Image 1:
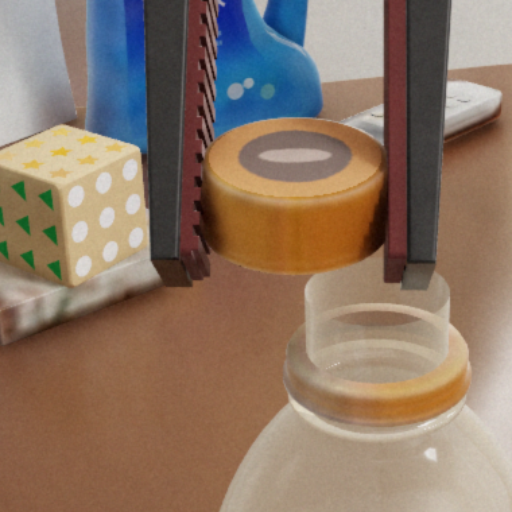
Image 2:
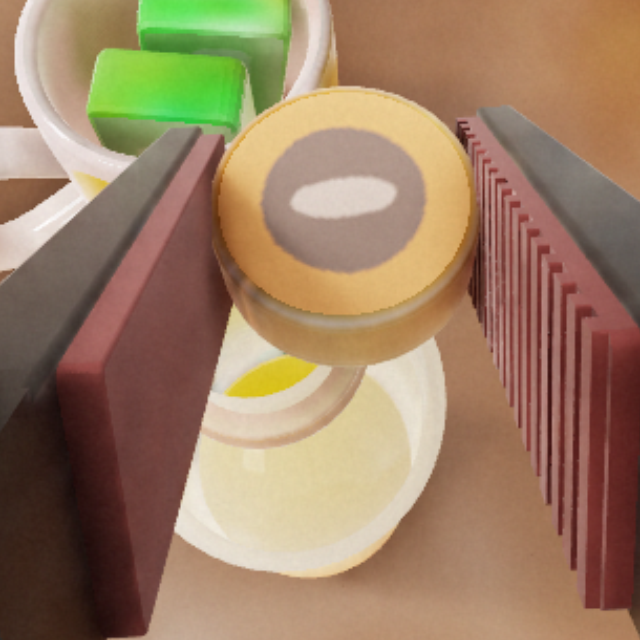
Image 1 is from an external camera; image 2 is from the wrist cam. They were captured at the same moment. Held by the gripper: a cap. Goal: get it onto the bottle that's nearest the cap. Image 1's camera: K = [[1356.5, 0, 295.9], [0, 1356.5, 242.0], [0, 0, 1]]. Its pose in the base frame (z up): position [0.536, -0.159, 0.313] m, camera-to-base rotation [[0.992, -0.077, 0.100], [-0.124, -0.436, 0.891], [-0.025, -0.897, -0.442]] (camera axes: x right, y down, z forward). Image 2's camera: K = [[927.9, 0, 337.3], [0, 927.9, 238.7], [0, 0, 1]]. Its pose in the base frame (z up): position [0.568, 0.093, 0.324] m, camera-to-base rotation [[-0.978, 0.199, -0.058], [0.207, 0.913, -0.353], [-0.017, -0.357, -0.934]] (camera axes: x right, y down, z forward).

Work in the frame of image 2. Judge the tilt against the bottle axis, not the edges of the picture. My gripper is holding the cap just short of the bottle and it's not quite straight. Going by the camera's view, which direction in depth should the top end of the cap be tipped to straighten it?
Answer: Toward the camera
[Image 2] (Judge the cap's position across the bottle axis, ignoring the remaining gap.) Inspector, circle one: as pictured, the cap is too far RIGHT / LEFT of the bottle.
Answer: Right
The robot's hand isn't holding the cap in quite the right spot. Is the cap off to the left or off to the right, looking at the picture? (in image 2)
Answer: It's off to the right.
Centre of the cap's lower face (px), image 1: (295, 225)
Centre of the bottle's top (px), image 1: (377, 345)
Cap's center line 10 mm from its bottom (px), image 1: (295, 174)
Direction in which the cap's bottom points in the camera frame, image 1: [0.01, 0.86, 0.51]
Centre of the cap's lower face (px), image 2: (347, 246)
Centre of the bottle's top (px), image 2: (257, 328)
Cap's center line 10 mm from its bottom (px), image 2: (344, 211)
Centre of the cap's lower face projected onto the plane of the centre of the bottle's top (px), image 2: (348, 305)
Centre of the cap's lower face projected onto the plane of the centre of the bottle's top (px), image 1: (299, 353)
